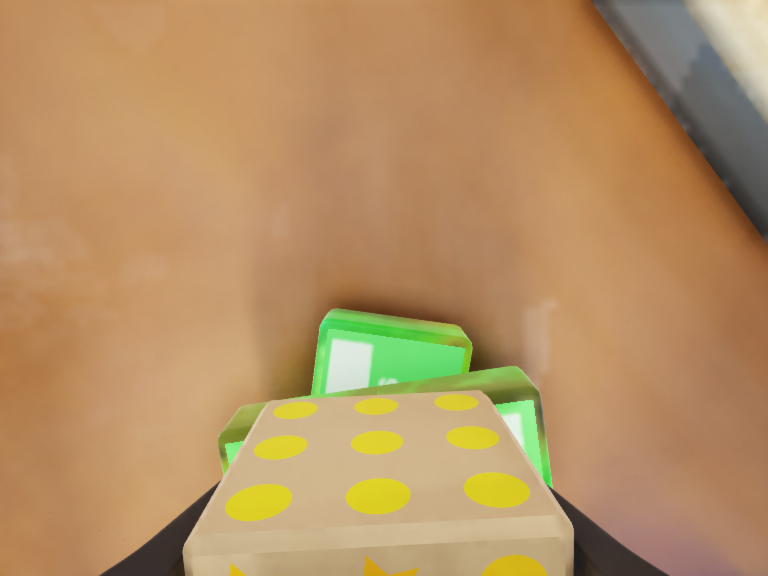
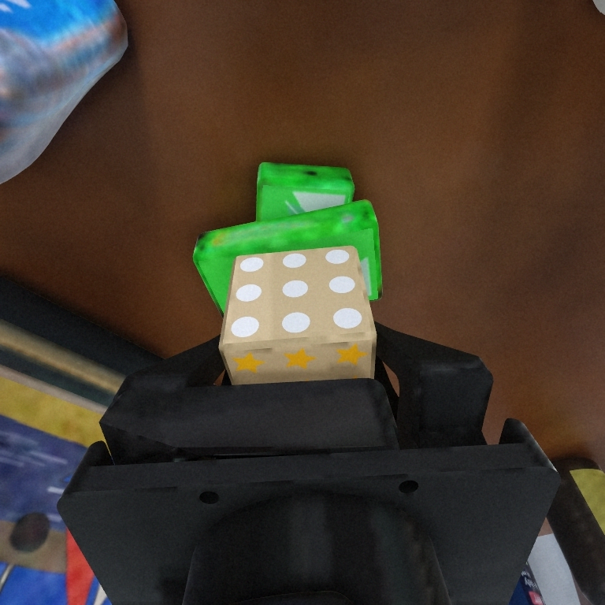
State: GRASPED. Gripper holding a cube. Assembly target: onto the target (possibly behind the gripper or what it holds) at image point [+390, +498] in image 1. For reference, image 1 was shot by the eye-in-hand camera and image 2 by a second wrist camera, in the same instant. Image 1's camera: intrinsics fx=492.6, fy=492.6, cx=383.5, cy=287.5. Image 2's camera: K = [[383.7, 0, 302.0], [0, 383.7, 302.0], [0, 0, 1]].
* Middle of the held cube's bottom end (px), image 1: [380, 496]
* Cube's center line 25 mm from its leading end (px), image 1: [382, 566]
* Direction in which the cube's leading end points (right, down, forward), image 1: [-0.02, -0.14, 0.99]
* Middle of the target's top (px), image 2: [293, 282]
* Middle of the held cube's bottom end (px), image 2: [299, 294]
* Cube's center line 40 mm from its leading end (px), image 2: [302, 360]
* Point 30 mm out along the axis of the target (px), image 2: [296, 327]
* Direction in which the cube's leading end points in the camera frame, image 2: [-0.03, -0.68, 0.73]
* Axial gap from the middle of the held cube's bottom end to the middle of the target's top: 5 mm
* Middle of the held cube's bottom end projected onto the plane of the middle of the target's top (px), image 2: [299, 287]
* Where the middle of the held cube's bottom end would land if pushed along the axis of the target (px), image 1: [380, 485]
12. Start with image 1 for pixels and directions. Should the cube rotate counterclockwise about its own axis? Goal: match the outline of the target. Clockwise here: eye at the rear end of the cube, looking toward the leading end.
Yes
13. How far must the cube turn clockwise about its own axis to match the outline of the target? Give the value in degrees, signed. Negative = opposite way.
-6
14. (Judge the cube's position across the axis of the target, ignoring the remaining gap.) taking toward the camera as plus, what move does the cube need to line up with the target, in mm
-4 mm
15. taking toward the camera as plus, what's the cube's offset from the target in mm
+4 mm
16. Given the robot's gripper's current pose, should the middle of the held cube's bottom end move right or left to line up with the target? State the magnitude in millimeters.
Right, 2 mm
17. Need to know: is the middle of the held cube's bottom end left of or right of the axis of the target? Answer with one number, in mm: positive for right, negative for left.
-2
